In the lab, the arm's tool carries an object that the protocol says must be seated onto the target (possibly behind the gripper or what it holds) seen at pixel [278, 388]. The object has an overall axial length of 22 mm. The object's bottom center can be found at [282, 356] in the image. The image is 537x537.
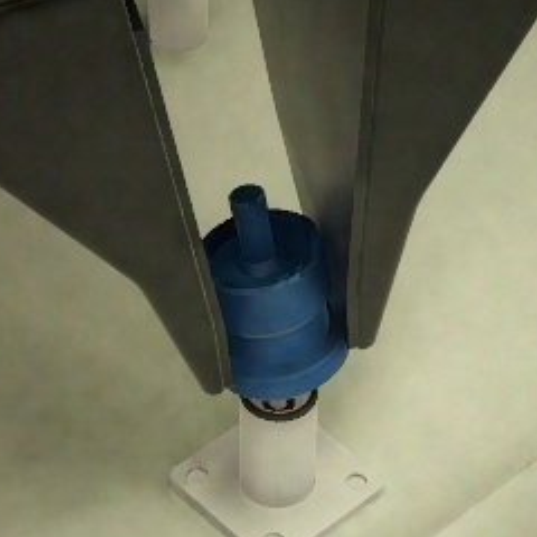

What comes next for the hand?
Swing the object's rear end 10° right and 6° toward the camera, pivoting on its bottom. Shift the object 1.8 mm toward the camera. Then slide it straight on.

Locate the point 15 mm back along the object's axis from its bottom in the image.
[258, 248]

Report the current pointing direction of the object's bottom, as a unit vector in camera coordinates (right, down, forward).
[0.16, 0.72, 0.68]

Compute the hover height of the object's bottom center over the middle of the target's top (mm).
3.1 mm

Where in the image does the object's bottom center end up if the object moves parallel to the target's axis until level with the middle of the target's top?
[281, 375]

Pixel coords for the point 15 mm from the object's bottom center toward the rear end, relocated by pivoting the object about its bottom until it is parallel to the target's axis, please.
[284, 258]
